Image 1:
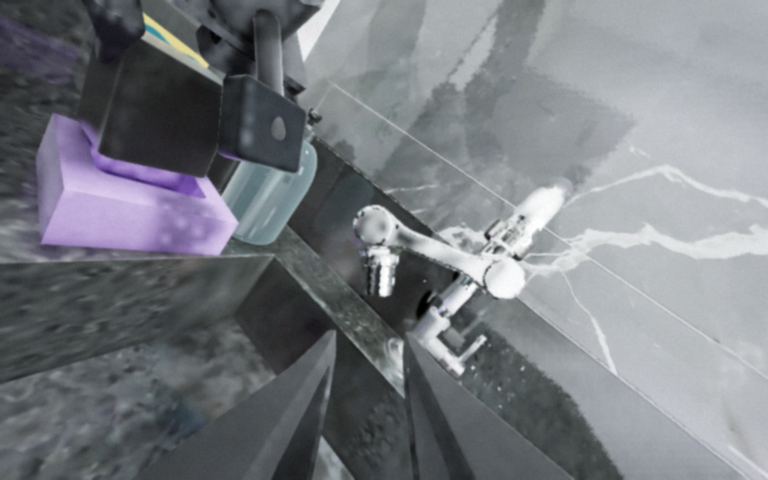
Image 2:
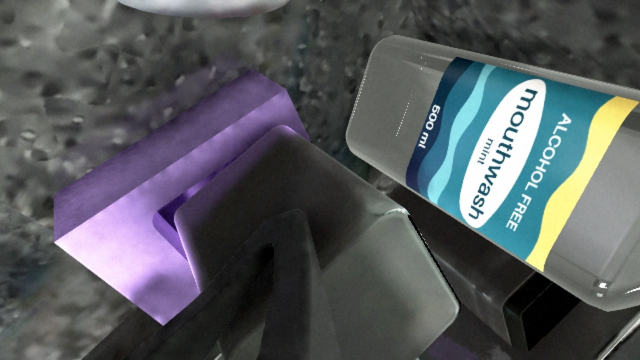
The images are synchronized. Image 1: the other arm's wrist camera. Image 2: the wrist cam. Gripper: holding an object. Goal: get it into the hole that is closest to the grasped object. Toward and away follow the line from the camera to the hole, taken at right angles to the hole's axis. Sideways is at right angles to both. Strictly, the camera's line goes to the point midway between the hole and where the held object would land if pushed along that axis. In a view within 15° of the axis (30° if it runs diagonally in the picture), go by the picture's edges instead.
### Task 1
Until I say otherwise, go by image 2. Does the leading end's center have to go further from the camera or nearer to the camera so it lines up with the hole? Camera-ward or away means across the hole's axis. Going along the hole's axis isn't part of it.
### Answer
Further
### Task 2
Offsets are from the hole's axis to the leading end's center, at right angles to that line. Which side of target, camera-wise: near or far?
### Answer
Near.
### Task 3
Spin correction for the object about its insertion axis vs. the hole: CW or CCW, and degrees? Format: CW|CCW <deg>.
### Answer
CW 7
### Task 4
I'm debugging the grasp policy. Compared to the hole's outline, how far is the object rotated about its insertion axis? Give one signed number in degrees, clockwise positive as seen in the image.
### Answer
-7°
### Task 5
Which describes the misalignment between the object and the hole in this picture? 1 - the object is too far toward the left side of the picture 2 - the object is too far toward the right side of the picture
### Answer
2
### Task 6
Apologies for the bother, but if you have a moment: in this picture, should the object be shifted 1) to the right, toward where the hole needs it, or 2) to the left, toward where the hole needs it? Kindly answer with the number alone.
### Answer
2
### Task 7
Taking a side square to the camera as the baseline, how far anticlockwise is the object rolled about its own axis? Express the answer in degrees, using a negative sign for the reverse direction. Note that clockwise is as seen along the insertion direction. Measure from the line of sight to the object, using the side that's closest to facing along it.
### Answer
4
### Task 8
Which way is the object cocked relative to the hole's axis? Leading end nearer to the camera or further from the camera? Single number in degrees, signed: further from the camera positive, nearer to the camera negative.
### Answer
5
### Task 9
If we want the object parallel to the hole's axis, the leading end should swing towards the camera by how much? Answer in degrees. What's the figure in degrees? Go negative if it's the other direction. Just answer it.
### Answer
5
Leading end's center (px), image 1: (147, 150)
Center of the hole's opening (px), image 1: (151, 168)
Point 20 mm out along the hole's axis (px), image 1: (161, 149)
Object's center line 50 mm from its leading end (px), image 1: (165, 97)
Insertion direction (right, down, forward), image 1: [-0.61, 0.77, 0.18]
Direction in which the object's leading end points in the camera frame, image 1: [-0.57, 0.78, 0.26]
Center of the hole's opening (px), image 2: (245, 221)
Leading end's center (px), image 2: (269, 213)
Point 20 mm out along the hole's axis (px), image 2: (260, 243)
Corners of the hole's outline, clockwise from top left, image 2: (145, 218), (270, 133), (321, 223), (224, 297)
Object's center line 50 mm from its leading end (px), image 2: (315, 271)
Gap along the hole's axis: 10 mm
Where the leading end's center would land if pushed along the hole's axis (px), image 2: (261, 203)
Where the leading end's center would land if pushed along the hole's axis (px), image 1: (142, 160)
